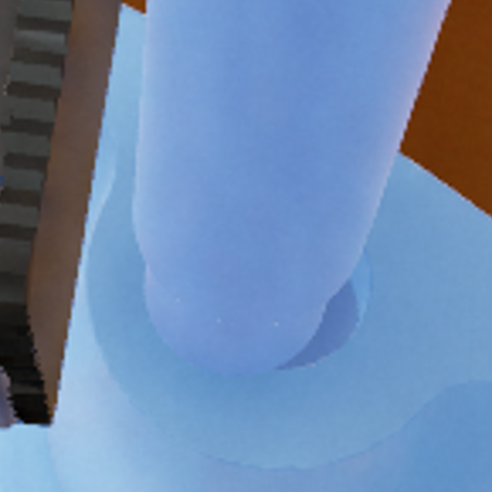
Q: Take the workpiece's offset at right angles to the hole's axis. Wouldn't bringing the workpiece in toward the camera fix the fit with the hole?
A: No
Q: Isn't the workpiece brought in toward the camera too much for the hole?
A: Yes
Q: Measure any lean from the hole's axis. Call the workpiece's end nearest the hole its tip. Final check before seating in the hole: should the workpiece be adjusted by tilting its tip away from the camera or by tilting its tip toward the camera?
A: It should be adjusted by tilting its tip 3° away from the camera.
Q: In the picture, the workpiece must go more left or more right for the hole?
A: More right
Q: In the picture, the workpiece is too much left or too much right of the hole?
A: Too much left
